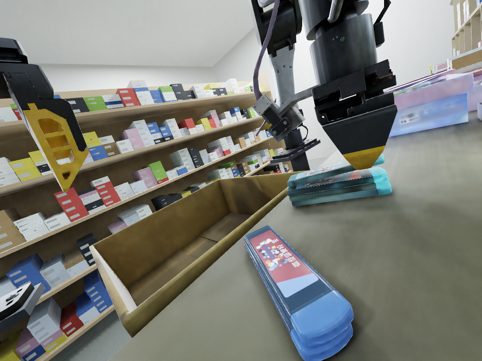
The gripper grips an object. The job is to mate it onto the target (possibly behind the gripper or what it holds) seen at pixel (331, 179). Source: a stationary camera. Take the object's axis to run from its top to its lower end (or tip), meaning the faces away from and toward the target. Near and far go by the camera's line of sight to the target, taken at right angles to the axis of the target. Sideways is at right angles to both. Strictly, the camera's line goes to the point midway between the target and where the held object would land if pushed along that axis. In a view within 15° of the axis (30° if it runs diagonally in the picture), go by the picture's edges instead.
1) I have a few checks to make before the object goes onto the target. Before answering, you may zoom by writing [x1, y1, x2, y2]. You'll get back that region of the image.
[230, 40, 440, 250]
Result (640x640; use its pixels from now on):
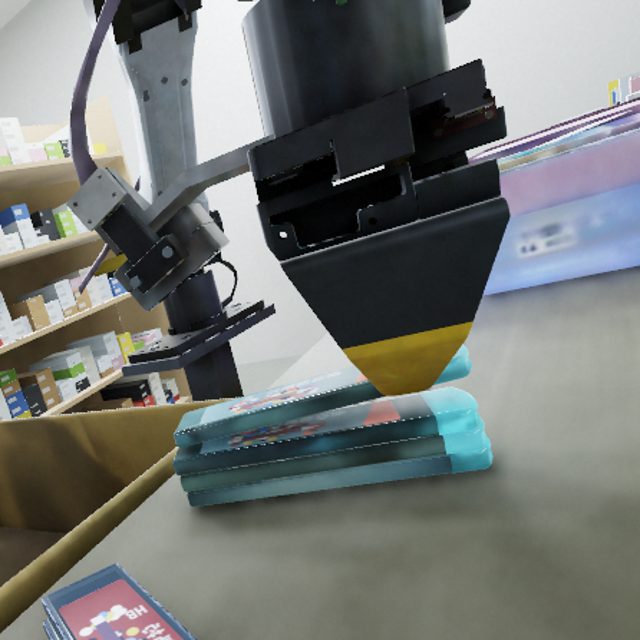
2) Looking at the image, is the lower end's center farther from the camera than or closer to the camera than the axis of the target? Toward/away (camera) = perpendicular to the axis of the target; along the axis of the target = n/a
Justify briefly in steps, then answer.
Lower end at [309, 405], target at [307, 424]
Gap along the axis ≈ 5.7 mm
Pushed straight on, it lands at [312, 417]
Its miss has a component of 6.4 px farther from the camera
Scale that way ≈ 0.79 px/mm
Offset = 6.4 / 0.79 = 8.1 mm
Answer: Farther
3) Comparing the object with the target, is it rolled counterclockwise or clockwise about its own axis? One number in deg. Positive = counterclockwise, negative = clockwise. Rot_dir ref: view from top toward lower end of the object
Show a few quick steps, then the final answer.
Across its lower end, its midline runs from [184, 437] to [470, 363]
Matched to the target, that would run from [183, 439] to [468, 362]
So it's rolled about 2° clockwise
Answer: -2
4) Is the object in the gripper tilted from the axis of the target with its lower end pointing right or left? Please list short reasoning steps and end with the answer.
Lower end at [309, 405]
10 mm back along its center line: [302, 384]
If it were straight, that would be at [304, 383]
The difference has a component of 2.1 px left
At about 2.6 px/mm, that's 2.1 / 2.6 = 0.8 mm
Its top leans asin(0.8 / 10) = 5° that way, so its lower end points right
Answer: Right
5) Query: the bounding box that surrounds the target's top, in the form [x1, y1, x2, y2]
[172, 387, 476, 458]
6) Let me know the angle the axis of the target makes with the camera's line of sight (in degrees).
70
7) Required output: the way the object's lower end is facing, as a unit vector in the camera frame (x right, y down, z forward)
[0.40, 0.90, 0.19]
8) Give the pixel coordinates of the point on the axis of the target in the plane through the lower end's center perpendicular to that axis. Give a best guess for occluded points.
[304, 412]
